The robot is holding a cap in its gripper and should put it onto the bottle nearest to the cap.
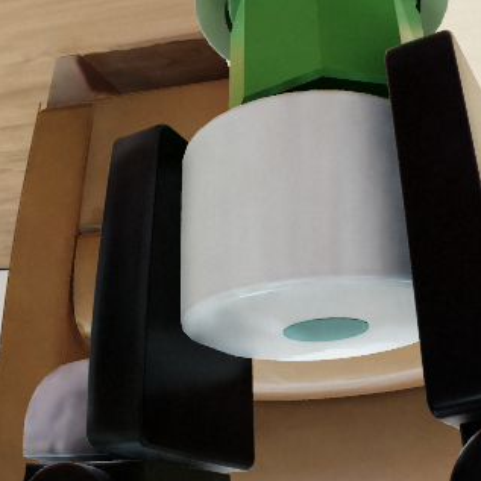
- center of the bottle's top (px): (332, 131)
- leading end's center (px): (311, 159)
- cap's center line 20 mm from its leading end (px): (325, 324)
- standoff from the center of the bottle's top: 2 mm
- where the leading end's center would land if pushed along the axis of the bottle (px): (310, 143)
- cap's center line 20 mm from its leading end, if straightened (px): (322, 323)

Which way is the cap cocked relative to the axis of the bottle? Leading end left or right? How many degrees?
left, 1°

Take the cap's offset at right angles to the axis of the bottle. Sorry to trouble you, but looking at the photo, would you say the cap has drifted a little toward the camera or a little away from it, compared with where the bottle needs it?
away

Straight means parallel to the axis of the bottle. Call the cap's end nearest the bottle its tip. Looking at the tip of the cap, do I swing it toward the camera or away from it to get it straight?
Away

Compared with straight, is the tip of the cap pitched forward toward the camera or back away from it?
The tip is pitched forward toward the camera.
